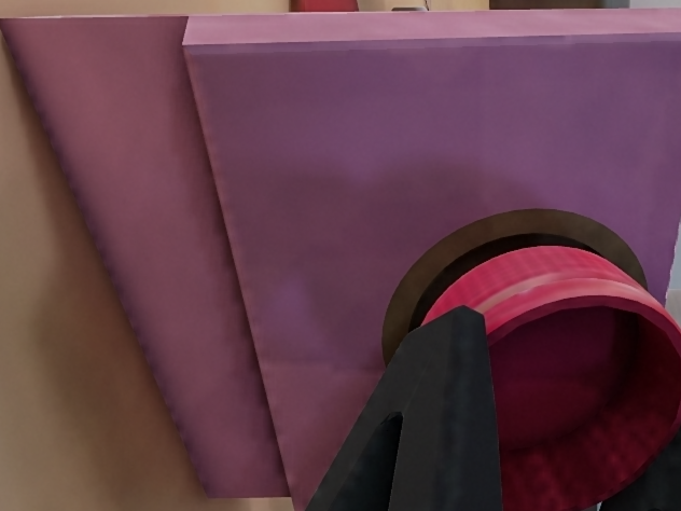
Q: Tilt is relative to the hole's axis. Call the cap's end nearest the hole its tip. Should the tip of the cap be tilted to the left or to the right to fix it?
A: The tip should be tilted to the right.
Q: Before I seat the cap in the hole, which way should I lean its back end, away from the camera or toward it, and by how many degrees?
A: Away from the camera, by 2 degrees.
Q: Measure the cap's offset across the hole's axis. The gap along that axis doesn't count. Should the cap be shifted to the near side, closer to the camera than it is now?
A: No
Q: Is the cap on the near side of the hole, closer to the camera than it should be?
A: Yes
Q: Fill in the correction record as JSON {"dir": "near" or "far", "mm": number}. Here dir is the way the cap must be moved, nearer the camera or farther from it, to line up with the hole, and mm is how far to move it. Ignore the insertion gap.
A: {"dir": "far", "mm": 10.4}
